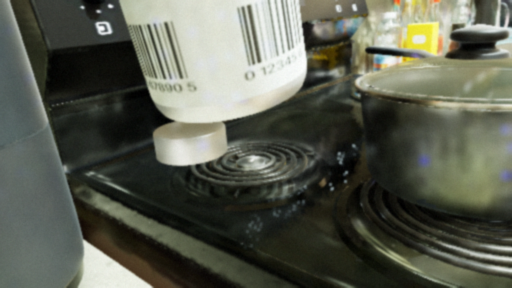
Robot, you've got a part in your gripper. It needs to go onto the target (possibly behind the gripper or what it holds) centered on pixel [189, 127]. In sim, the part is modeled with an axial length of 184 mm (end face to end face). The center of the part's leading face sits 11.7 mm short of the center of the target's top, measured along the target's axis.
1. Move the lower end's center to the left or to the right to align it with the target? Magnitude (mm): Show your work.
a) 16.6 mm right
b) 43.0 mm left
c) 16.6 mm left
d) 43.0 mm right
Lower end at (232, 92), target at (189, 127)
Gap along the axis ≈ 11.7 mm
Pushed straight on, it lands at (235, 125)
Its miss has a component of 46.5 px to the right
Scale that way ≈ 2.8 px/mm
Offset = 46.5 / 2.8 = 16.6 mm
So: c
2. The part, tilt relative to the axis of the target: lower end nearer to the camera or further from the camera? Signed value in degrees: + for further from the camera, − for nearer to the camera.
7
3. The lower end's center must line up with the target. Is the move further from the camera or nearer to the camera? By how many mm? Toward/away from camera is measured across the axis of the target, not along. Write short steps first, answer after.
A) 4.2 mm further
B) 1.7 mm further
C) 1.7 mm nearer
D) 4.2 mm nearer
Lower end at (232, 92), target at (189, 127)
Gap along the axis ≈ 11.7 mm
Pushed straight on, it lands at (235, 125)
Its miss has a component of 3.1 px nearer to the camera
Scale that way ≈ 0.74 px/mm
Offset = 3.1 / 0.74 = 4.2 mm
So: A
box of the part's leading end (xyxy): [160, 68, 305, 124]
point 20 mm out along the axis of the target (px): (181, 71)
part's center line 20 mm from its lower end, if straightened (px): (226, 32)
